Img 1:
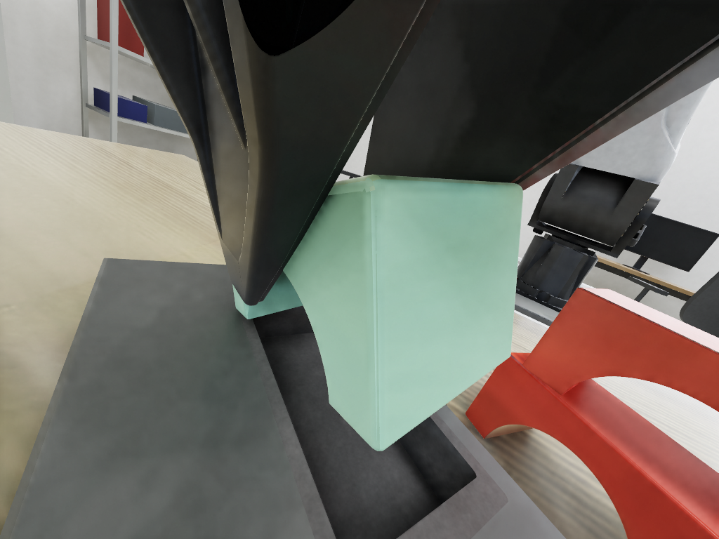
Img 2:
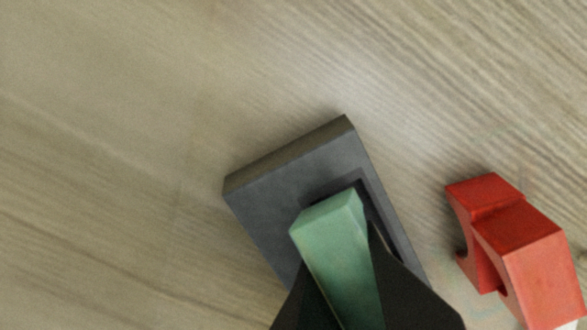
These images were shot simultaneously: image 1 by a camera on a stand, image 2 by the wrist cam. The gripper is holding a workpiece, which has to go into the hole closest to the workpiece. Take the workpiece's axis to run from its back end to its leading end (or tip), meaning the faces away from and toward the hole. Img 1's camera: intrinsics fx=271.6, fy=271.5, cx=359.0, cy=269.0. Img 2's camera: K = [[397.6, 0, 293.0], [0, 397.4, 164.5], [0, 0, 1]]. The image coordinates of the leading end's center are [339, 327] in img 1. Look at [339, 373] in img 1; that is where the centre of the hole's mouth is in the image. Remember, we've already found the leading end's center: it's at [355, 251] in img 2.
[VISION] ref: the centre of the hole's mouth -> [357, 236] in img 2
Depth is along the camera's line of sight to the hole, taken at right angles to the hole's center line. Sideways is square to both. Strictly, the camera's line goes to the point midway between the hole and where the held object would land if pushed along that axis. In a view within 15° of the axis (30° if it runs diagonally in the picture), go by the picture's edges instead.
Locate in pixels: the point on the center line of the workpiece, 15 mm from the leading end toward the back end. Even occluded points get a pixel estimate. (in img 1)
[335, 261]
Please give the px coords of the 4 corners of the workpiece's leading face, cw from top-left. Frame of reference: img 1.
[235, 308], [327, 287], [512, 359], [379, 459]
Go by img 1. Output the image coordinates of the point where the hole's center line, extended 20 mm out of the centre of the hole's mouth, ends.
[366, 304]
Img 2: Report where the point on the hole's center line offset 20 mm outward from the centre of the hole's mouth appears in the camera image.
[367, 259]
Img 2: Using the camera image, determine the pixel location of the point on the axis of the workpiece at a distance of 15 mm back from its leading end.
[352, 264]
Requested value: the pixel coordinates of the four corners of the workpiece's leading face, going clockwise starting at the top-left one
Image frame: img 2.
[301, 210], [353, 185], [411, 293], [357, 312]
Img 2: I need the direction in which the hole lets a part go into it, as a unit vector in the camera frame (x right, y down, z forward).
[-0.09, -0.40, 0.91]
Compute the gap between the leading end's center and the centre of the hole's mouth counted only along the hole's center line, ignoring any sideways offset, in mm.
12.8
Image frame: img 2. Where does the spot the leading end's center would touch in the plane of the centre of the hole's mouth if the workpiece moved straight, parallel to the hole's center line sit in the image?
[350, 236]
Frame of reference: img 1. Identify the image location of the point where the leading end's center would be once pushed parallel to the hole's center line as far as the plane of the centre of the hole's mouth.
[323, 370]
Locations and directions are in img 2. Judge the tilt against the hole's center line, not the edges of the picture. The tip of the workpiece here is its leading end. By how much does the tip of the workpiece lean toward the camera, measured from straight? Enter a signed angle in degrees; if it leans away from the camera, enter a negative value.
-18°
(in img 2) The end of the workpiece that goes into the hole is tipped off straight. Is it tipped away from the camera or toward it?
away
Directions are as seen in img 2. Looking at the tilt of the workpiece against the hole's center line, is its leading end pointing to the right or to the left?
right
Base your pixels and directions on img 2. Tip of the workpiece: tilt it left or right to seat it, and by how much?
Left by 14°
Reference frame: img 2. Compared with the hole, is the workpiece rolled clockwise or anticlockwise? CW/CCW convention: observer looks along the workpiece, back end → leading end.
anticlockwise
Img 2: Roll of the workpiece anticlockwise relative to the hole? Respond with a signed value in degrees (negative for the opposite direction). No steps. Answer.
+3
